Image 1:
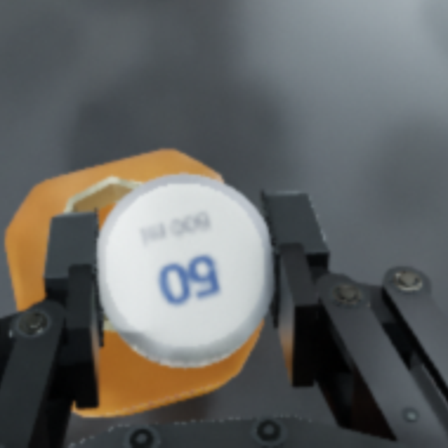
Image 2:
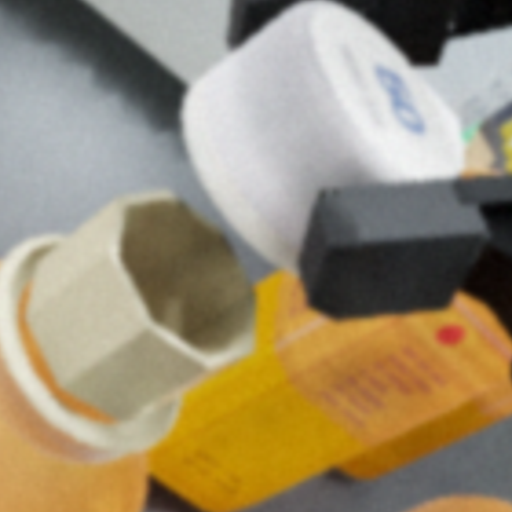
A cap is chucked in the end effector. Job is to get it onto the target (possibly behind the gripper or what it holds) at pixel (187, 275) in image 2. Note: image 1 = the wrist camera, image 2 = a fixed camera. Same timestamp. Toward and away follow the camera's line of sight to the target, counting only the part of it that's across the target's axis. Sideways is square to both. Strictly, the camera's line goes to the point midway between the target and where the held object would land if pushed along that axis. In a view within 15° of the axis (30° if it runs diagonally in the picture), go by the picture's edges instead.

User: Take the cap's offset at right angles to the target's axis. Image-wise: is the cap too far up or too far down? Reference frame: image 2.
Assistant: Too far up
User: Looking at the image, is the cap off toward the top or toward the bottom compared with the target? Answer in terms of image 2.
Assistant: It's off toward the top of the image.
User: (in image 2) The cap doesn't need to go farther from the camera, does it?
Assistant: No, it doesn't.
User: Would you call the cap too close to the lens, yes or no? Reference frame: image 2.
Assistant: No
